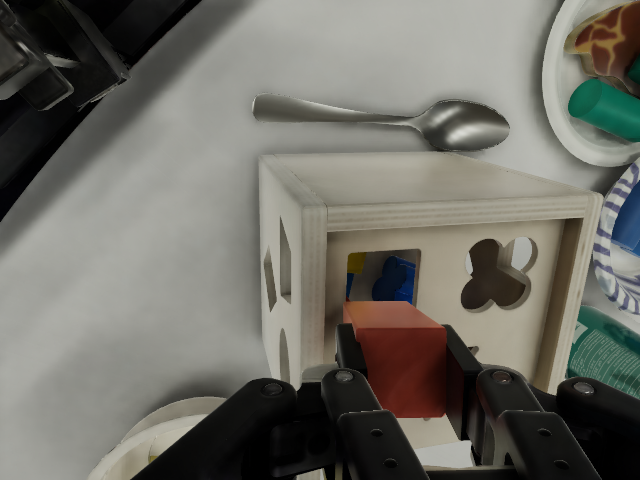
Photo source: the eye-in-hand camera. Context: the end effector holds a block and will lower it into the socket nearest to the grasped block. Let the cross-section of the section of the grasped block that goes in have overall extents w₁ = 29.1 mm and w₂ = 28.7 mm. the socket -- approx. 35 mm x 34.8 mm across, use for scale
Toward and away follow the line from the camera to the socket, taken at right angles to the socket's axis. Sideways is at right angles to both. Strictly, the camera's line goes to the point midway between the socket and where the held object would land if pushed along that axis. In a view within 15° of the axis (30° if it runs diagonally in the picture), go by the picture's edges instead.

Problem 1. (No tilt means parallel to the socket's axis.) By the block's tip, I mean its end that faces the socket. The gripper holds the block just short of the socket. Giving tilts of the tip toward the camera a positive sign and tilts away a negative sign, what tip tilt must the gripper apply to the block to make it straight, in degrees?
+22°
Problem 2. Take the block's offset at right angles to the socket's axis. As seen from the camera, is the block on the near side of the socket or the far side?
far
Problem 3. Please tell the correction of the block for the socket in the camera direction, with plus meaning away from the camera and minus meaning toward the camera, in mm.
-11 mm
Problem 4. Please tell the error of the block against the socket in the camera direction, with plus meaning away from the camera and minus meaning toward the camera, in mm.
+11 mm
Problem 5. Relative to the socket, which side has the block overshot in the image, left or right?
Left
